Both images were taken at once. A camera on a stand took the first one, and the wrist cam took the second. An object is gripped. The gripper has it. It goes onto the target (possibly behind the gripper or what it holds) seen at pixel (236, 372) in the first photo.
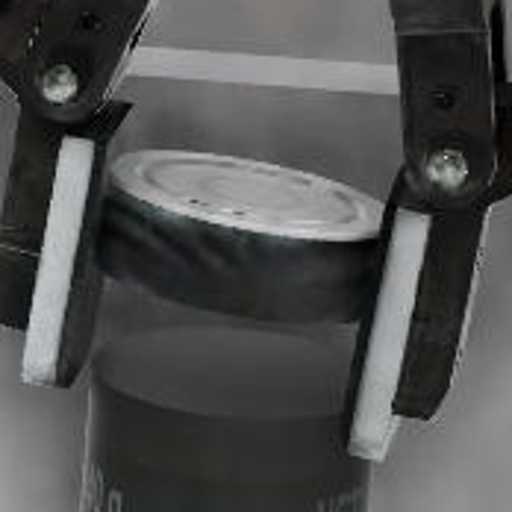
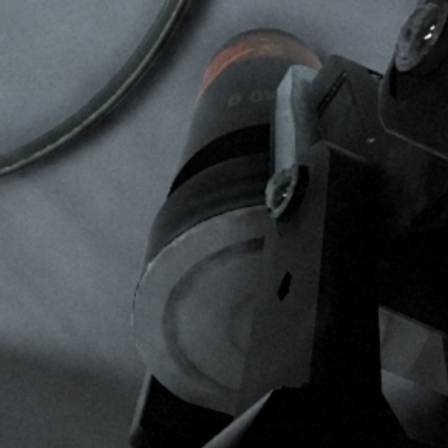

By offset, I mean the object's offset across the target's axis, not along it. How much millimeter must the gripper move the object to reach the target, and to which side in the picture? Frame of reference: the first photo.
1.5 mm to the right
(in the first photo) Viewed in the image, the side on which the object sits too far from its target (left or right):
Left
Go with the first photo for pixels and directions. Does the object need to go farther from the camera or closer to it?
Farther from the camera, by 1.1 mm.
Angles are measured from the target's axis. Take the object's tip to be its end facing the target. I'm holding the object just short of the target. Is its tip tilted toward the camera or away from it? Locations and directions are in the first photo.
Toward the camera.
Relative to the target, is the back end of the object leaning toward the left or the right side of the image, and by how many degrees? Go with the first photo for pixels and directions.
Toward the right side, 6 degrees
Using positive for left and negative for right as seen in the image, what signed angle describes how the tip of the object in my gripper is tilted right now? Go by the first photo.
6°
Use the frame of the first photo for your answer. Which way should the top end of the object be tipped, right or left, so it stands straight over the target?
It should be tipped left.
